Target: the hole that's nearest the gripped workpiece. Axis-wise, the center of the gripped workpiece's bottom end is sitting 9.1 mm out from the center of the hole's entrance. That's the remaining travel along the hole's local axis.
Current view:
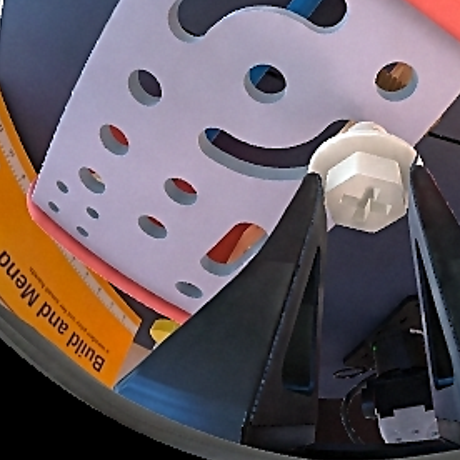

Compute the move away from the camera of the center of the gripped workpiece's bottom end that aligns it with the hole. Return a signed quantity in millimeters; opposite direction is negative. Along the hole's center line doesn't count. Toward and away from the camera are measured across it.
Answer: -13.3

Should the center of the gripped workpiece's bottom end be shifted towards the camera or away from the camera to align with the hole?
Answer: towards

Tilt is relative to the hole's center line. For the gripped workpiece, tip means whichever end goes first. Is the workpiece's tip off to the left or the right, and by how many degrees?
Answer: The right, 5°

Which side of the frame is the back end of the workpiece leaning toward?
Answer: Left
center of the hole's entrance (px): (396,82)
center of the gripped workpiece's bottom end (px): (365,135)
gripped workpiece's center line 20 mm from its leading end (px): (365,167)
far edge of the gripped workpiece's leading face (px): (370,150)
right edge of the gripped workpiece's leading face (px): (384,132)
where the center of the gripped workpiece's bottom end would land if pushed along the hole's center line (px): (363,123)
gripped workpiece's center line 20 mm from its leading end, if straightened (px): (371,167)
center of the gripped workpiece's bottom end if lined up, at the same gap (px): (400,91)
